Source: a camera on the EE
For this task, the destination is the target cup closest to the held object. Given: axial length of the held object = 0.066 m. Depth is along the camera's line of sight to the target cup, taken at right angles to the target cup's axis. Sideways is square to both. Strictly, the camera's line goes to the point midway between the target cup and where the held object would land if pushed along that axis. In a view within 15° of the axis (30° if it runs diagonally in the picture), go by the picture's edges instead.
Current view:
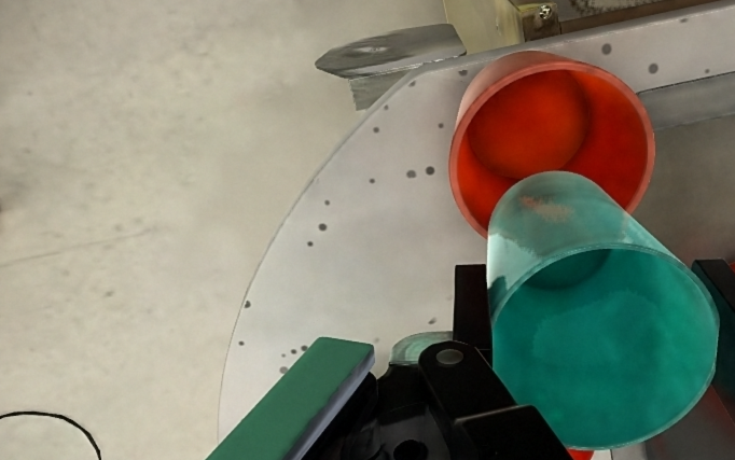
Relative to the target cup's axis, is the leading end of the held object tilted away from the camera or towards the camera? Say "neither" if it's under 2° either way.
Away
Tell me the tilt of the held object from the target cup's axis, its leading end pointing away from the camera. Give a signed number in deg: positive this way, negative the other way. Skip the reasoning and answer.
6
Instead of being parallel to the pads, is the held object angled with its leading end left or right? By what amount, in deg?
2° left
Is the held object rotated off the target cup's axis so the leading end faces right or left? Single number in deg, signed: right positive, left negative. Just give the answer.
1
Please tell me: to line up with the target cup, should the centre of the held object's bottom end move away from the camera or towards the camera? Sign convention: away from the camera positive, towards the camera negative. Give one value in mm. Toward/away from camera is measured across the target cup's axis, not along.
-16
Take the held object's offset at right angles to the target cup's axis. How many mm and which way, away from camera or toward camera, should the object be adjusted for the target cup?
16 mm toward the camera.
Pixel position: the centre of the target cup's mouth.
[553, 165]
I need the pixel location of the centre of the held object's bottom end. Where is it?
[552, 231]
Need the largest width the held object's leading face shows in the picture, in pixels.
131
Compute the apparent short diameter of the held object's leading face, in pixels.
118
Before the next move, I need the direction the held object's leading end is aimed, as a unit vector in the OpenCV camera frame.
[-0.03, -0.37, 0.93]
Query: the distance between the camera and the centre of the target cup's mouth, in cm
21.0 cm
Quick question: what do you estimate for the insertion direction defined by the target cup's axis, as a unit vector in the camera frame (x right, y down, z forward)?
[-0.09, -0.44, 0.89]
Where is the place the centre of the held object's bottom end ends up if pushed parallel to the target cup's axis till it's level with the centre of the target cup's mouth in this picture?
[549, 224]
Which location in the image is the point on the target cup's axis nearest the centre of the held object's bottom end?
[556, 171]
